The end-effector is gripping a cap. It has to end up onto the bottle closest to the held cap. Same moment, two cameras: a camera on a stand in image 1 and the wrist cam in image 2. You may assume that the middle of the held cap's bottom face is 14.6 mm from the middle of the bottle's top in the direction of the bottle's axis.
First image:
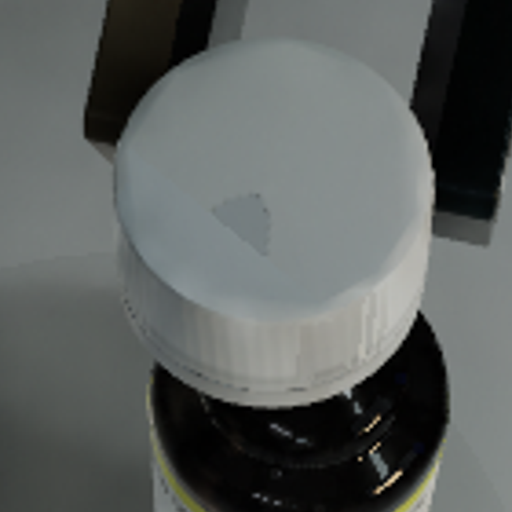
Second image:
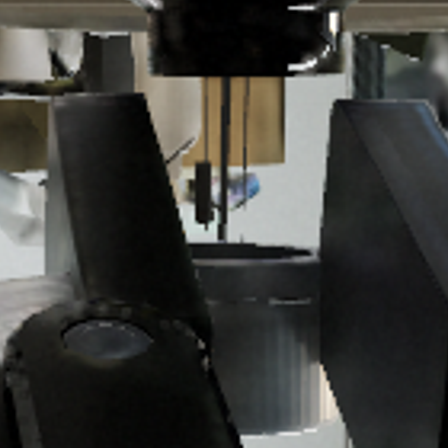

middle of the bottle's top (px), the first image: [303, 346]
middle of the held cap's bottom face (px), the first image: [271, 266]
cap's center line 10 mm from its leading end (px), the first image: [272, 201]
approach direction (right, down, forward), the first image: [-0.03, 0.28, 0.96]
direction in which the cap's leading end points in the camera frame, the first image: [-0.02, 0.31, 0.95]
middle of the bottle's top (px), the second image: [246, 74]
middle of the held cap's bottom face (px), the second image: [213, 251]
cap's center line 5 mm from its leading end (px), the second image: [212, 311]
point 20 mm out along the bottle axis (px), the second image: [246, 316]
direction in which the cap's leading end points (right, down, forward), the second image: [0.01, -1.00, -0.05]
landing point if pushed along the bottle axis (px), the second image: [212, 74]
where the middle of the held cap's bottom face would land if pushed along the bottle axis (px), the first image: [267, 345]

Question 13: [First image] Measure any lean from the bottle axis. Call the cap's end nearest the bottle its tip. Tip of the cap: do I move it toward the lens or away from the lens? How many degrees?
Away from the lens, 2°

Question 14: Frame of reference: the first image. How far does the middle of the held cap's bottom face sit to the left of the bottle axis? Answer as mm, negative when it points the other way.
+2.7

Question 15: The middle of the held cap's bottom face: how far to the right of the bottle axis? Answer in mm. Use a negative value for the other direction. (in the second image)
-2.7
